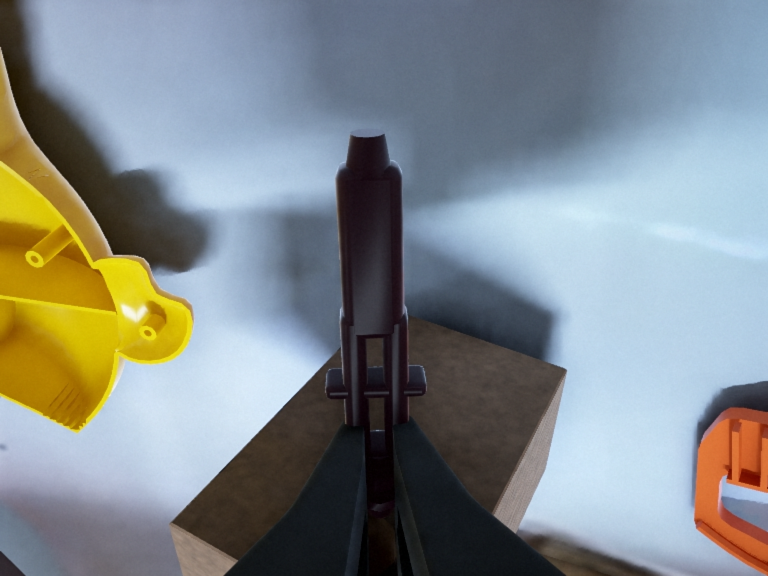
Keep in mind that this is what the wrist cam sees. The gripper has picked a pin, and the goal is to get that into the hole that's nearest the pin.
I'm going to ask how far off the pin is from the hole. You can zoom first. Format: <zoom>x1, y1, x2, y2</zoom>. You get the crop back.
<zoom>260, 236, 600, 576</zoom>
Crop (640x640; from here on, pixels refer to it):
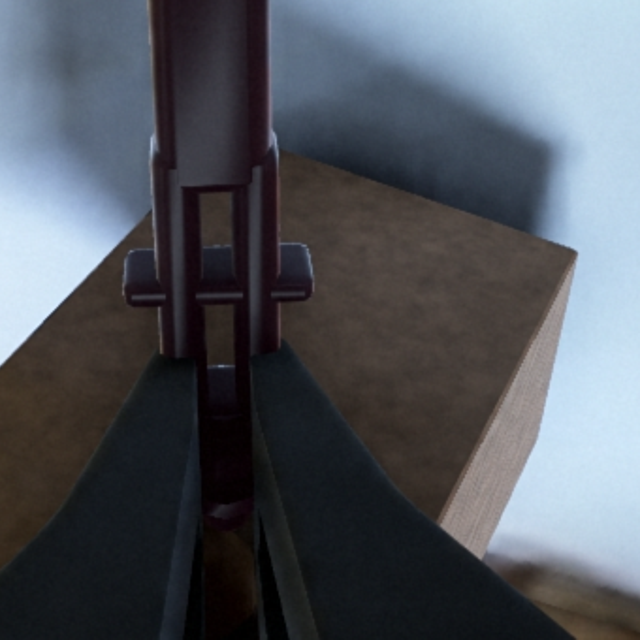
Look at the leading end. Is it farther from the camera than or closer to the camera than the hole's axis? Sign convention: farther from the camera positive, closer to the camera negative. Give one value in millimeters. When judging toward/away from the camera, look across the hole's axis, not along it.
4.2
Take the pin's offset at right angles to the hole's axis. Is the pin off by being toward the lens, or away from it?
Away from the lens, 4.2 mm.
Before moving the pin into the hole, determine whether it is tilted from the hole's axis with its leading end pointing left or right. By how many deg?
right, 1.7°
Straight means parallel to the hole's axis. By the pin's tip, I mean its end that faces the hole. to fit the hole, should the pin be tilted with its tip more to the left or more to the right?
left
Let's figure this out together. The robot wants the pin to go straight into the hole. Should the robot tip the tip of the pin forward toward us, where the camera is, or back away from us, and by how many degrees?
Back away from us, 10.0 degrees.
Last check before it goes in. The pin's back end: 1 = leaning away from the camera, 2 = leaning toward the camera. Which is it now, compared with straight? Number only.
1
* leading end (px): (226, 522)
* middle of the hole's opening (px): (191, 579)
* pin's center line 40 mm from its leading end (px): (213, 135)
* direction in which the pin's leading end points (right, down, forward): [0.02, 0.91, 0.42]
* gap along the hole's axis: 2.5 mm
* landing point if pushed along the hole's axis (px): (226, 539)
